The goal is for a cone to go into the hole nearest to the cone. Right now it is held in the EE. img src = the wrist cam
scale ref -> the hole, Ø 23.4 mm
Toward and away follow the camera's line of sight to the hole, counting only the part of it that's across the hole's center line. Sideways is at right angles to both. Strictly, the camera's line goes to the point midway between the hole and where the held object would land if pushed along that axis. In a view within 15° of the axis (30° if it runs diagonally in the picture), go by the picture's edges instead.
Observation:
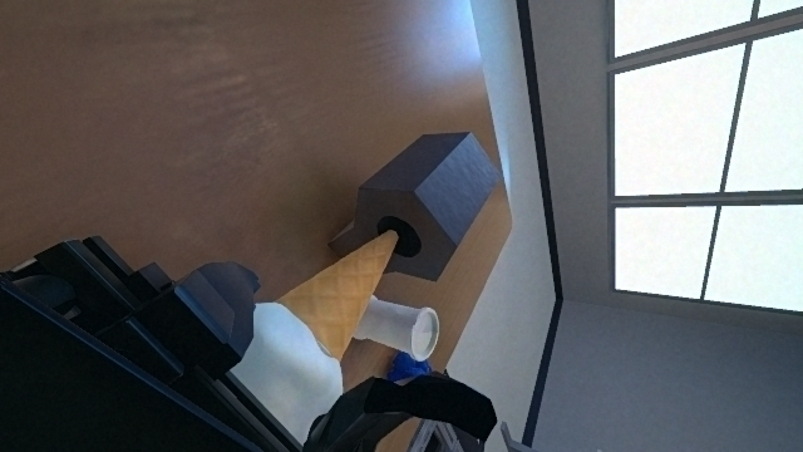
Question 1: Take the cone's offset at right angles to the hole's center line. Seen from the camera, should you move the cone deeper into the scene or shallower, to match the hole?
Deeper
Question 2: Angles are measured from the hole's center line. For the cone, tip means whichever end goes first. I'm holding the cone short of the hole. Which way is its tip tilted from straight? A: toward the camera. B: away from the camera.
A
